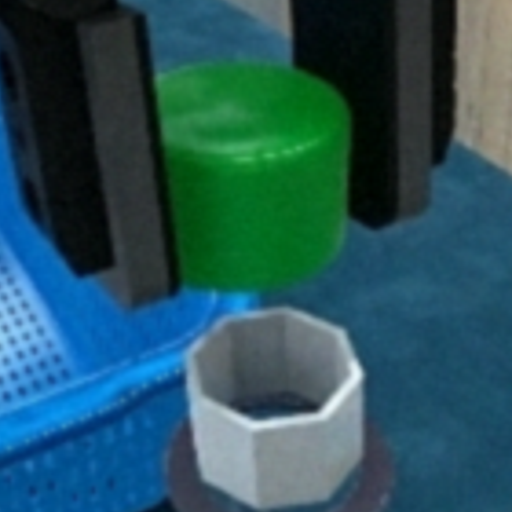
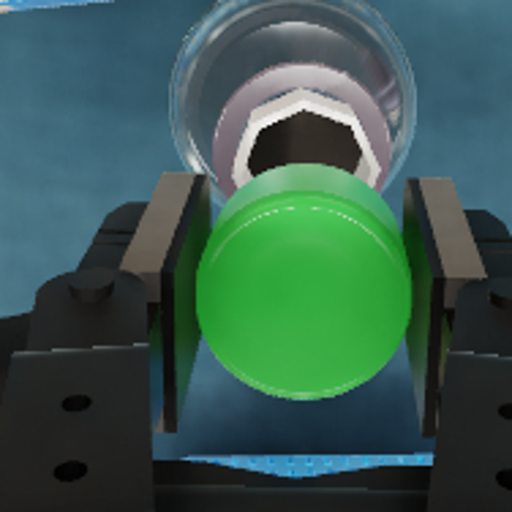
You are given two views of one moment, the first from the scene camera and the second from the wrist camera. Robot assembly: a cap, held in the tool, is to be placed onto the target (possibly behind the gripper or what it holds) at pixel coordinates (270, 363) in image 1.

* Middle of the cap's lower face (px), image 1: (232, 227)
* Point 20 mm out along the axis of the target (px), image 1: (264, 250)
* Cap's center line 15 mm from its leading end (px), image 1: (230, 132)
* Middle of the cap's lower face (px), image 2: (306, 258)
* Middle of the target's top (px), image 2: (306, 173)
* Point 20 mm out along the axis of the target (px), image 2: (312, 200)
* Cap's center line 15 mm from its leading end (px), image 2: (304, 291)
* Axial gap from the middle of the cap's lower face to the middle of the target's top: 0.0175 m
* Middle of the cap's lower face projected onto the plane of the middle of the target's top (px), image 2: (302, 229)
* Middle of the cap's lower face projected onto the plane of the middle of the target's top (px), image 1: (239, 322)
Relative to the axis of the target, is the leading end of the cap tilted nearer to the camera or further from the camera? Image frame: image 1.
Nearer
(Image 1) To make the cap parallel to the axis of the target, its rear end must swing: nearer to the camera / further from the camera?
Nearer
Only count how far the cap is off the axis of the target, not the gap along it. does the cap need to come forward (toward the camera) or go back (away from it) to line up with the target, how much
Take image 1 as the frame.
forward, 9.1 mm
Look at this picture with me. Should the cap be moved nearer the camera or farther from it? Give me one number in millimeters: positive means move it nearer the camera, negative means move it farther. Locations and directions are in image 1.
+9.1 mm
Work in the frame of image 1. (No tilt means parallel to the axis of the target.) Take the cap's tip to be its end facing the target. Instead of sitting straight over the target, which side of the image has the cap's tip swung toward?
Left
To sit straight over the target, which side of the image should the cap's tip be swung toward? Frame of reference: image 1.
Right
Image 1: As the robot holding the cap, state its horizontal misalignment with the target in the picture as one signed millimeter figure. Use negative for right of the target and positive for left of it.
+4.0 mm
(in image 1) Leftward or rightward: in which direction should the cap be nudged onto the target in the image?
Rightward
